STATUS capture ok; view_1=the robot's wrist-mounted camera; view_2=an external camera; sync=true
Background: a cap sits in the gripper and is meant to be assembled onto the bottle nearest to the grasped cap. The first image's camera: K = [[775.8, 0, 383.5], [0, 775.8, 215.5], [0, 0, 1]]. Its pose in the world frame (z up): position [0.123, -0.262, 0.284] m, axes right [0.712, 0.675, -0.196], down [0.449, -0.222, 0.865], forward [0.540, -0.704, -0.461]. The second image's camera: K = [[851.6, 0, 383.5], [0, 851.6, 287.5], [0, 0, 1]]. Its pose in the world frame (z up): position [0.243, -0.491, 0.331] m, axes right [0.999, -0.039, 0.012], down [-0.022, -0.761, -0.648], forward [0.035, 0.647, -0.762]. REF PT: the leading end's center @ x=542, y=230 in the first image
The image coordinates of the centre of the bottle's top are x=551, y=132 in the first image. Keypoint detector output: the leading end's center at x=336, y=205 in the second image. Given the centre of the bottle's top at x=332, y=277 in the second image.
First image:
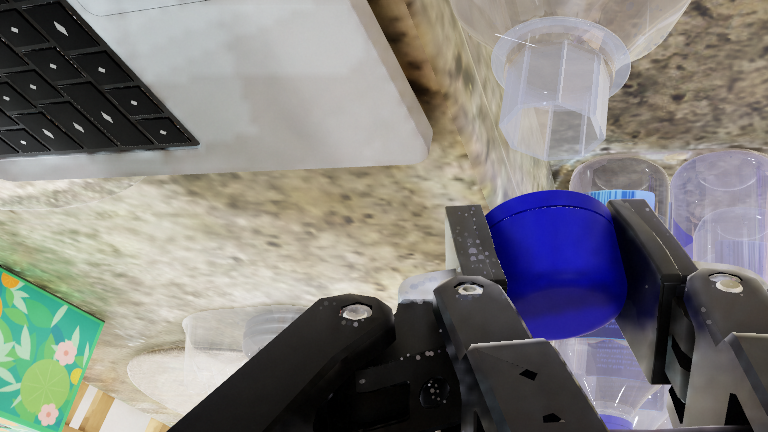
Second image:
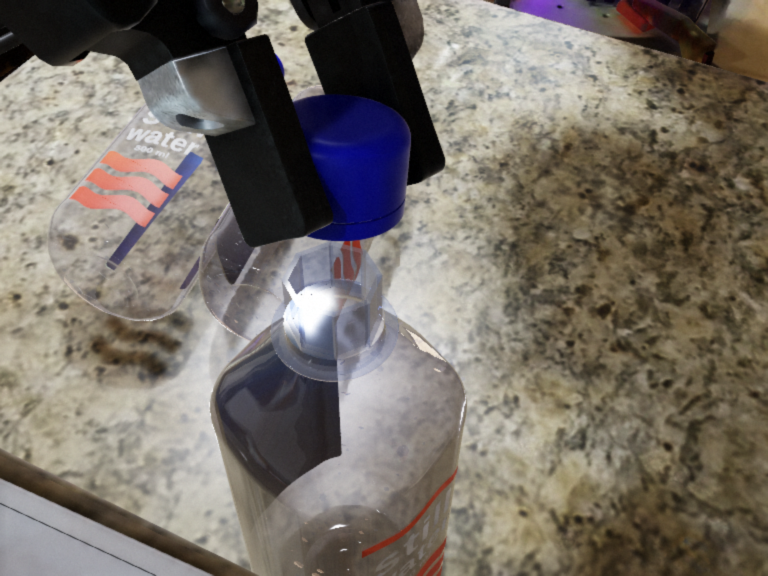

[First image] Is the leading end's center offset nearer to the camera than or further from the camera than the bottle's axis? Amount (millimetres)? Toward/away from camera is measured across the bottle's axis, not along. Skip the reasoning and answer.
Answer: Further, 1.9 mm
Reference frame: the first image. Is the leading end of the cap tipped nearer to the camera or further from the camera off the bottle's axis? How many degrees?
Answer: Further, 6°
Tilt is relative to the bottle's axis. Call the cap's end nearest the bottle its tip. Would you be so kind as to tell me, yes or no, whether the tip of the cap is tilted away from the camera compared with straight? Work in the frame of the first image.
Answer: Yes
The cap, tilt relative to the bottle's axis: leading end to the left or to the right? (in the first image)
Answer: Left
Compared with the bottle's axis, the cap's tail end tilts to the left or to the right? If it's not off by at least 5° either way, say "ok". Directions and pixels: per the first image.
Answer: Right
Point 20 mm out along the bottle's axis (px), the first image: x=542, y=207
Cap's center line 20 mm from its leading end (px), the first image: x=556, y=312
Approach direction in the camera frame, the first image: [0.20, -0.87, 0.46]
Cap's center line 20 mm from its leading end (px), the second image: x=340, y=119
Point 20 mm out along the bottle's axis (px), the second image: x=329, y=217
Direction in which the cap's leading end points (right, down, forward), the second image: [-0.07, 0.81, 0.58]
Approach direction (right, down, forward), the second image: [-0.01, 0.65, 0.76]
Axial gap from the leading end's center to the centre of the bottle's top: 24.4 mm
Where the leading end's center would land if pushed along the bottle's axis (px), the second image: x=339, y=279
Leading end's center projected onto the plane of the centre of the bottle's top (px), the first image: x=553, y=137
